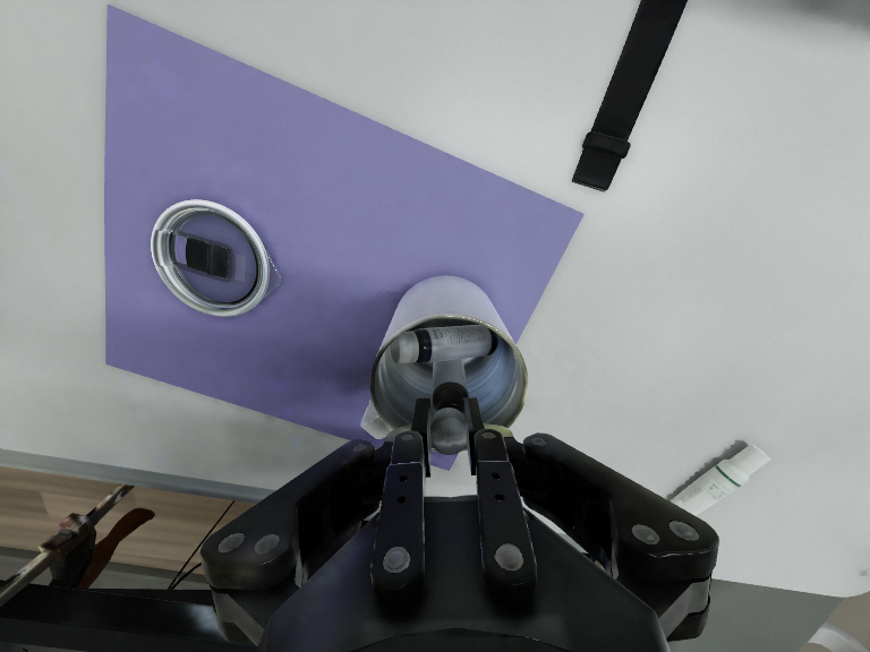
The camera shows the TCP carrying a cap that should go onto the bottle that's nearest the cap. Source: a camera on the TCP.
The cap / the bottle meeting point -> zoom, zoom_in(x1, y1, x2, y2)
zoom_in(400, 360, 520, 480)
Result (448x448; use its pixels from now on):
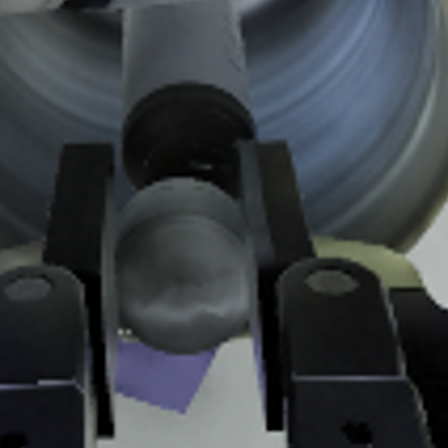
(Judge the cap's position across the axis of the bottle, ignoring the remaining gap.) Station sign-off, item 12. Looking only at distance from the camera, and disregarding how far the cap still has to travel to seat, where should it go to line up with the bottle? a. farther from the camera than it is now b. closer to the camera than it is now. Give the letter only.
a
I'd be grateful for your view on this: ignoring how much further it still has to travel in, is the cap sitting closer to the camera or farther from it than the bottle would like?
closer
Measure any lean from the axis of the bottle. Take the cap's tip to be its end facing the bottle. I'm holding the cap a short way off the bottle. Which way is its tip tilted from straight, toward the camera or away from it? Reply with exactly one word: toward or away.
away
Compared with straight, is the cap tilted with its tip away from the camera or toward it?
It's tilted with its tip away from the camera.
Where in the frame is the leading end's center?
(182, 246)
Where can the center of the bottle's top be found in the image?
(192, 189)
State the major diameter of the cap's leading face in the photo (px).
142 px
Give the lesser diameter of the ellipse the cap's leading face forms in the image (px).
136 px
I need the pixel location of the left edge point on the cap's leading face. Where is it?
(111, 249)
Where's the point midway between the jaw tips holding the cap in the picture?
(179, 206)
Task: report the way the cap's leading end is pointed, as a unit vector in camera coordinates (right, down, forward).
[0.03, -0.09, 1.00]
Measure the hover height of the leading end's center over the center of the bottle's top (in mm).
18 mm
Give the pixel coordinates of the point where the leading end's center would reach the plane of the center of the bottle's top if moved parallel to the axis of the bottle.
(178, 176)
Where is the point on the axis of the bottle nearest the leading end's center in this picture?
(196, 260)
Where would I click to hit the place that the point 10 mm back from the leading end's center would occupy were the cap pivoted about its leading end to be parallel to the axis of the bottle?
(184, 291)
